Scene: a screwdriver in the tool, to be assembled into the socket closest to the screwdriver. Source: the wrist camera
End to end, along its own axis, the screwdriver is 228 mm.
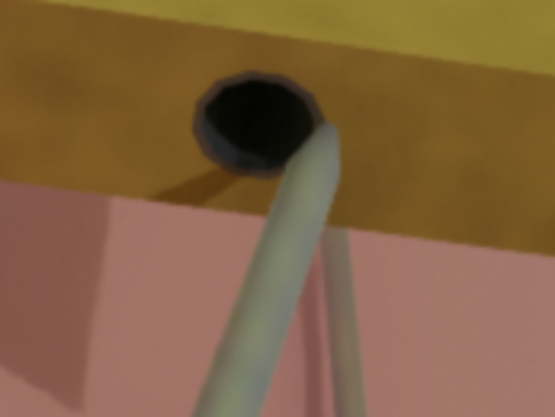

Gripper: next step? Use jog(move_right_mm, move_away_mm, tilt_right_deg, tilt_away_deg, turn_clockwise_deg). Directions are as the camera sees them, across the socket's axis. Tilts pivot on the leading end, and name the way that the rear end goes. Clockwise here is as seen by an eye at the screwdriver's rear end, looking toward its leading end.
jog(-5.6, 1.6, 8, 11, 0)
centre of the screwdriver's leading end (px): [327, 131]
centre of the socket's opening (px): [258, 126]
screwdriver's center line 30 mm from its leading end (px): [258, 323]
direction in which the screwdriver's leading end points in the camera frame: [0.17, -0.57, 0.81]
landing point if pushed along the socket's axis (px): [328, 113]
